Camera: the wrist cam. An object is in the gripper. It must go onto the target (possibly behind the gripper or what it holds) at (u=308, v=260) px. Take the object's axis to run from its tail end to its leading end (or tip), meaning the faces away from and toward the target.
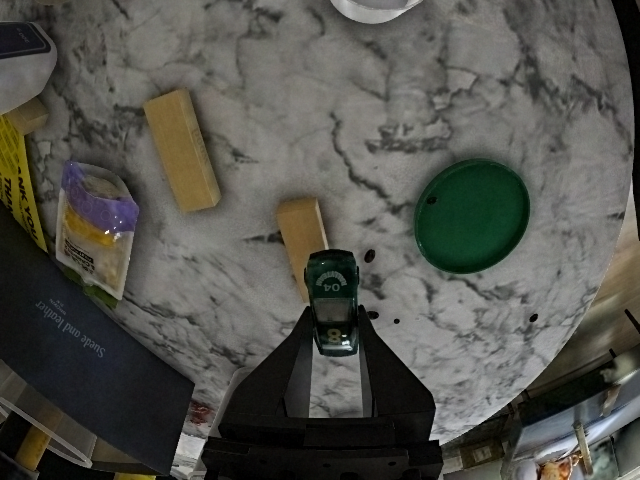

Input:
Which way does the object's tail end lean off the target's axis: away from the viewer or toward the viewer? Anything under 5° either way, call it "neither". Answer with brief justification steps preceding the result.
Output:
Leading end at [334, 295]
10 mm back along its center line: [334, 308]
If it were straight, that would be at [334, 308]
The difference has a component of 0.1 px toward the viewer
At about 1.34 px/mm, that's 0.1 / 1.34 = 0.1 mm
Its tail end leans asin(0.1 / 10) = 1° that way, so its leading end points away from the viewer
So: neither

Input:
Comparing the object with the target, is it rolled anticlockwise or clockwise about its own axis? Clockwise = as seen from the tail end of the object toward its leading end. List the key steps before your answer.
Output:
Across its leading end, its midline runs from [309, 296] to [359, 294]
Matched to the target, that would run from [309, 298] to [359, 292]
So it's rolled about 6° clockwise
So: clockwise

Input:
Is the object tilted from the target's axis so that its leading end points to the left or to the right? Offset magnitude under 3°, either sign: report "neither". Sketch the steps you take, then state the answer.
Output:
Leading end at [334, 295]
10 mm back along its center line: [334, 308]
If it were straight, that would be at [334, 308]
The difference has a component of 0.3 px to the left
At about 1.88 px/mm, that's 0.3 / 1.88 = 0.2 mm
Its tail end leans asin(0.2 / 10) = 1° that way, so its leading end points to the right
So: neither

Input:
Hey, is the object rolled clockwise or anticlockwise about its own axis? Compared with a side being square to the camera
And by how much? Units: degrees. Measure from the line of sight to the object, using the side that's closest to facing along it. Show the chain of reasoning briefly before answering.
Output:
Across its leading end, its midline runs from [309, 296] to [359, 294]
Square to the camera, that would run from [309, 295] to [359, 296]
So it's rolled about 5° anticlockwise
So: anticlockwise, 5°

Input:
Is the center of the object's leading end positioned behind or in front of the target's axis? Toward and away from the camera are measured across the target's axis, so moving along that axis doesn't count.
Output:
in front

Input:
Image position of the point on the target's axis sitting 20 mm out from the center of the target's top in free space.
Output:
[306, 279]

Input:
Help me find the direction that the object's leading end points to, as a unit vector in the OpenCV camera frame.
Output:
[0.05, -0.53, 0.85]

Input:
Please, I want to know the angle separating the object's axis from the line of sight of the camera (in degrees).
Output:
42°

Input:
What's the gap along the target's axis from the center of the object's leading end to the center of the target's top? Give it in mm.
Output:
36.2 mm

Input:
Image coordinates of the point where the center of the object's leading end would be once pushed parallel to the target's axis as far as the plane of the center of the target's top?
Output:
[334, 258]
